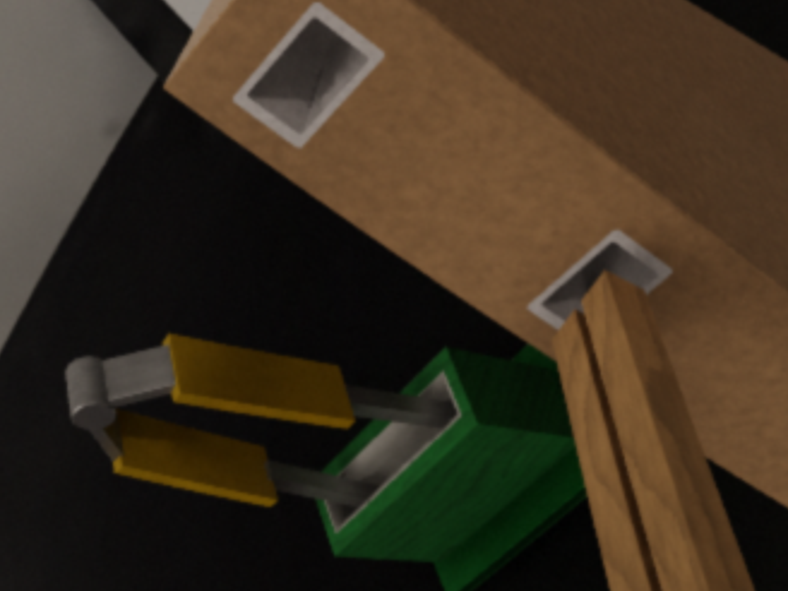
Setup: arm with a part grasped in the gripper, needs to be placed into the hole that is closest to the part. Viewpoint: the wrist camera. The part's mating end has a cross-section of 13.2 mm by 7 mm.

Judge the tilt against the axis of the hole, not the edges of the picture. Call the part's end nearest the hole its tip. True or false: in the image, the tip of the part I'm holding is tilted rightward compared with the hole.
False

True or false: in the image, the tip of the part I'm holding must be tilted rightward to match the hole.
True

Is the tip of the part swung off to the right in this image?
No.

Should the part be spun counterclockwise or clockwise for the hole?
Clockwise

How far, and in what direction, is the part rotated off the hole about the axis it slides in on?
7.3 degrees counterclockwise

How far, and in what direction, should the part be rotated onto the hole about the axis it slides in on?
7.3 degrees clockwise

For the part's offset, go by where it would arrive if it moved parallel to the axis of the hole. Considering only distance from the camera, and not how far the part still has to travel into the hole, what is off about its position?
It is too close to the camera

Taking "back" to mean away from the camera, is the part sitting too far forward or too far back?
too far forward

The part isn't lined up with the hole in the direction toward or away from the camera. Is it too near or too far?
Too near

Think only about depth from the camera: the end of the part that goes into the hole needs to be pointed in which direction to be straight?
Toward the camera

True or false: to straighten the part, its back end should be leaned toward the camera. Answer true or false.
false

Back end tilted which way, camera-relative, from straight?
Toward the camera.
